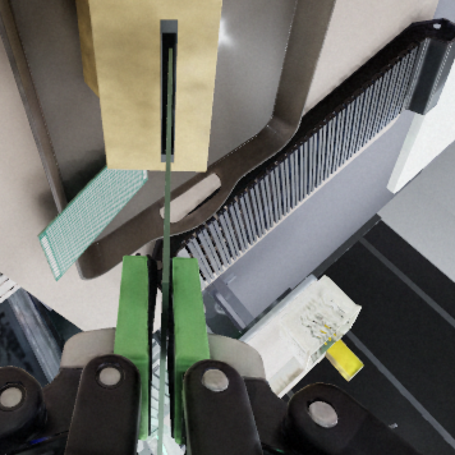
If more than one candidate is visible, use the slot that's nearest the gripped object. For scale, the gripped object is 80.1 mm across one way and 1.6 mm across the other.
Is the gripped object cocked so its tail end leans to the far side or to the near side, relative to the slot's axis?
Near side
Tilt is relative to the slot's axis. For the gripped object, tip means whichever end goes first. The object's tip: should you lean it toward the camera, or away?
toward
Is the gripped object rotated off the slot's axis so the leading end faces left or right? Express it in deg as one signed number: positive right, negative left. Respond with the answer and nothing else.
1
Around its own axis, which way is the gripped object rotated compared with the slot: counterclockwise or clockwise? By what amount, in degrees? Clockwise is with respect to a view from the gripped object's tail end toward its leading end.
Clockwise, 1°
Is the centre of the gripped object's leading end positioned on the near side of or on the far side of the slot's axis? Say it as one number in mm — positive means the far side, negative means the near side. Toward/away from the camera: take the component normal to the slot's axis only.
0.8
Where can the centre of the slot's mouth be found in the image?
(168, 100)
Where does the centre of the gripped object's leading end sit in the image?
(168, 123)
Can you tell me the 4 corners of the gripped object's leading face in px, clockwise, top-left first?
(168, 48), (172, 48), (167, 188), (164, 188)
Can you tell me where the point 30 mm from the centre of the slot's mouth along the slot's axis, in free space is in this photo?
(168, 148)
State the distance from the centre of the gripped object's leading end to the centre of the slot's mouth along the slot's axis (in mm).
14.4 mm
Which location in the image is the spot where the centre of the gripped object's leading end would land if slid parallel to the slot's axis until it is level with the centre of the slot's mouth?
(168, 101)
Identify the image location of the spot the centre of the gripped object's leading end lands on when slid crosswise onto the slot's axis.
(168, 122)
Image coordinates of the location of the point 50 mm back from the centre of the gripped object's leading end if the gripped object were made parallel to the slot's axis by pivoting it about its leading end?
(168, 218)
